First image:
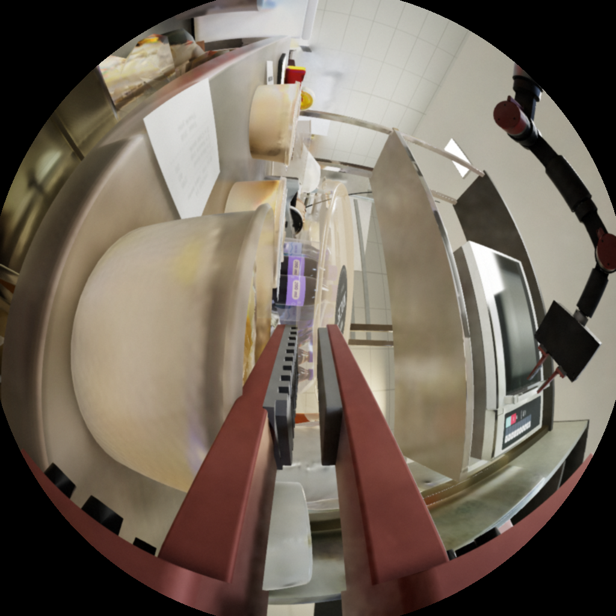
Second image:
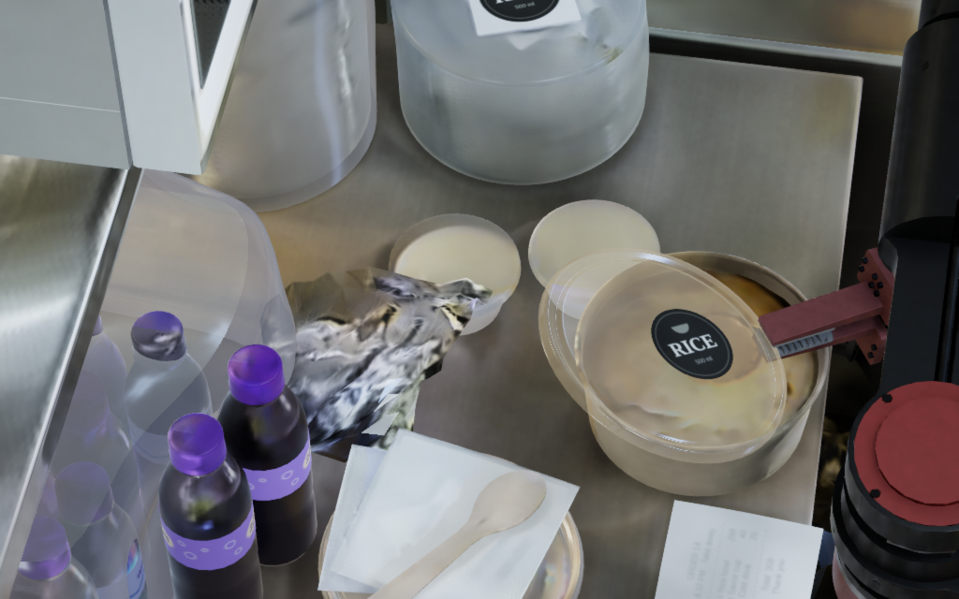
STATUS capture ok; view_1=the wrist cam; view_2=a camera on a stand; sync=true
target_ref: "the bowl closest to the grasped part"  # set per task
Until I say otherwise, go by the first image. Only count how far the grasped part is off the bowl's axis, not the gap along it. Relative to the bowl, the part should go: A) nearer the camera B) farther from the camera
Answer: A

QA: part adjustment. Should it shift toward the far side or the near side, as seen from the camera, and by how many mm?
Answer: Near side, 27 mm

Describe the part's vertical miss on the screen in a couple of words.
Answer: Too far up

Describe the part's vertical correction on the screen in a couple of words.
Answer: Move it down

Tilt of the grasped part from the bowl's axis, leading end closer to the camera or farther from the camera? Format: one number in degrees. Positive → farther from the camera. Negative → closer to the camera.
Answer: 23

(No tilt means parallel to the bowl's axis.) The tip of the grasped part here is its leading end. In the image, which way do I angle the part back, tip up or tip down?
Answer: Tip down

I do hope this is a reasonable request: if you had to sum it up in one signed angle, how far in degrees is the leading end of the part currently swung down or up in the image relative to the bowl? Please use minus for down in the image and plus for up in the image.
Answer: +3°

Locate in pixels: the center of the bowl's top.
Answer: (264,359)

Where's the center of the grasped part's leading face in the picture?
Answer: (334,301)

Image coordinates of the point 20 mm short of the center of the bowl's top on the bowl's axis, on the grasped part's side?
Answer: (304,361)

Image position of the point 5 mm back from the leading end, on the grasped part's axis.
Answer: (341,302)

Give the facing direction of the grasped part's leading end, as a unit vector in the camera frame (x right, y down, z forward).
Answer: [-0.96, -0.08, 0.27]

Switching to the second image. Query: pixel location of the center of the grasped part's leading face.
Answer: (663,354)

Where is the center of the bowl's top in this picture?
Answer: (701,347)

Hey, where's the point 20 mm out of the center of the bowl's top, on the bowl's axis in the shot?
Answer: (703,326)

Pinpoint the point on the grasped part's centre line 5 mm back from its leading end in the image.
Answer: (666,349)

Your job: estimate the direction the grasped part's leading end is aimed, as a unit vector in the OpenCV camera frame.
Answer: [-0.37, 0.64, 0.68]

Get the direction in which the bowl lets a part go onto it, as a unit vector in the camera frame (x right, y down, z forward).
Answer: [0.01, 0.62, 0.78]

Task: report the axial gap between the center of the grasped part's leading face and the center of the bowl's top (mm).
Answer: 41 mm

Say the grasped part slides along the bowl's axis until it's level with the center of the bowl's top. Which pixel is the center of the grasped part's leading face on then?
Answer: (660,398)

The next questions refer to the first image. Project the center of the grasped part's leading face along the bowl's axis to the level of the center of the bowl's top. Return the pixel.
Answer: (270,297)

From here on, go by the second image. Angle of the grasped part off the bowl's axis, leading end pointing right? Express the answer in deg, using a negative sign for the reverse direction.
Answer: -22

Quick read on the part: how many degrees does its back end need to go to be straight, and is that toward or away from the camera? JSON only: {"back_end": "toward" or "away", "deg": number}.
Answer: {"back_end": "toward", "deg": 7}
